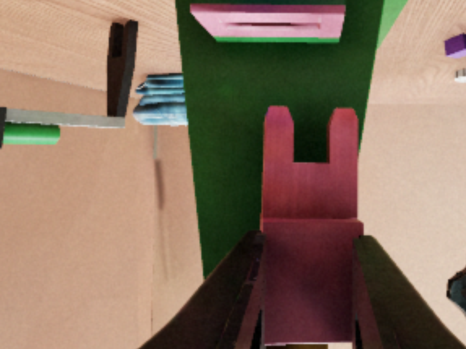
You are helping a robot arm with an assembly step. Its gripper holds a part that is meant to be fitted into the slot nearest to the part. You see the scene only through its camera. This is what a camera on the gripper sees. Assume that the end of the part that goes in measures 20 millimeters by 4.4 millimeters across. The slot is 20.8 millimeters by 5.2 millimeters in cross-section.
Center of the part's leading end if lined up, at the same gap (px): (269, 107)
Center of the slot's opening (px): (271, 26)
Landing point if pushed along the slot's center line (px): (312, 26)
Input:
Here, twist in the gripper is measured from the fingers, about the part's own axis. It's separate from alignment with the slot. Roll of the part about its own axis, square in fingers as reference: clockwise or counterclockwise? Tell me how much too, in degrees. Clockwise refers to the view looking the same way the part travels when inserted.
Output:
Clockwise, 7.4°
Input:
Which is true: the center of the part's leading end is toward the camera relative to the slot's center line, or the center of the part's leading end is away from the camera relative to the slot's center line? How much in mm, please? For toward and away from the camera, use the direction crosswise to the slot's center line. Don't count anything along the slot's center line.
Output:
Toward, 1.1 mm
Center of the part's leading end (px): (311, 107)
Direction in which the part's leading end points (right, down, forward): [0.02, -0.98, 0.17]
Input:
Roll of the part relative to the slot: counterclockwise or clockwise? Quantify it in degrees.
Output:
Clockwise, 8.2°
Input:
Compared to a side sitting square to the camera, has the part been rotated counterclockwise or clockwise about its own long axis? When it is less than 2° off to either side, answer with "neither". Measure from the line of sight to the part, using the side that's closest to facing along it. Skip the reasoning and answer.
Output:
Clockwise
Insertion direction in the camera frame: [0.02, -0.99, 0.16]
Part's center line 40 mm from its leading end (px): (308, 303)
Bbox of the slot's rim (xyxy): [223, 22, 317, 30]
